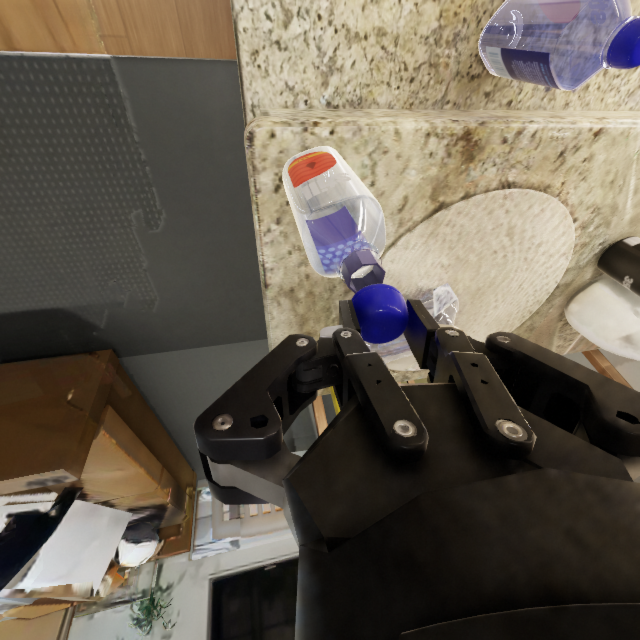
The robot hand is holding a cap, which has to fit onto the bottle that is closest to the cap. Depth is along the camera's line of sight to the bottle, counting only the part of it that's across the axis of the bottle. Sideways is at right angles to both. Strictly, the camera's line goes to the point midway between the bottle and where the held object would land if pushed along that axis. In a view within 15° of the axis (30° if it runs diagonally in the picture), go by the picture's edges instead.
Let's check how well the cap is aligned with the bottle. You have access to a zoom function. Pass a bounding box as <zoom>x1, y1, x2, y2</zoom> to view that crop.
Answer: <zoom>290, 230, 430, 370</zoom>
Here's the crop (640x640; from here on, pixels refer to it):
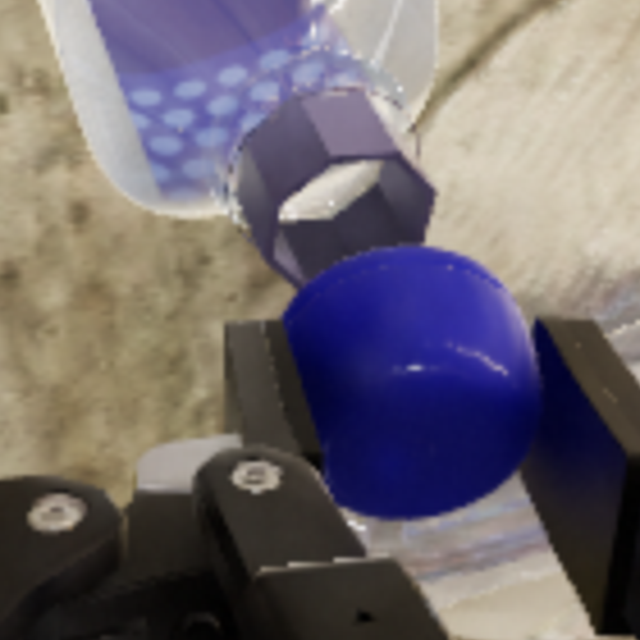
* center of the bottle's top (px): (349, 226)
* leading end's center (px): (393, 336)
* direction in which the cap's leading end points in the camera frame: [-0.01, -0.71, 0.71]
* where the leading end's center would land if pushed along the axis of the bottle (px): (325, 205)
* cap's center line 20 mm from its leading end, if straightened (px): (450, 447)
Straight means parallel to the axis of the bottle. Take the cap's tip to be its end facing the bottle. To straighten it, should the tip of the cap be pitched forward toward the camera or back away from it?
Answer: The tip should be pitched forward toward the camera.
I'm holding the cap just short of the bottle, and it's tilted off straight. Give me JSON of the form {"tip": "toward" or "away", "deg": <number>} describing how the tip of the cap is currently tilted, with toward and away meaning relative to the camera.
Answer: {"tip": "away", "deg": 5}
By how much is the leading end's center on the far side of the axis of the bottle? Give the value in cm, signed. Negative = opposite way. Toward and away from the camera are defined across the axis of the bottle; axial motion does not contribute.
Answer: -0.6
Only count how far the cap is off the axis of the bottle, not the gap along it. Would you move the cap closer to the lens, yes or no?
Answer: No
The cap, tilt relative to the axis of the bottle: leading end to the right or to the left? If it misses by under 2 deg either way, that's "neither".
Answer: right
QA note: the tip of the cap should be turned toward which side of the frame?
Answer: Left
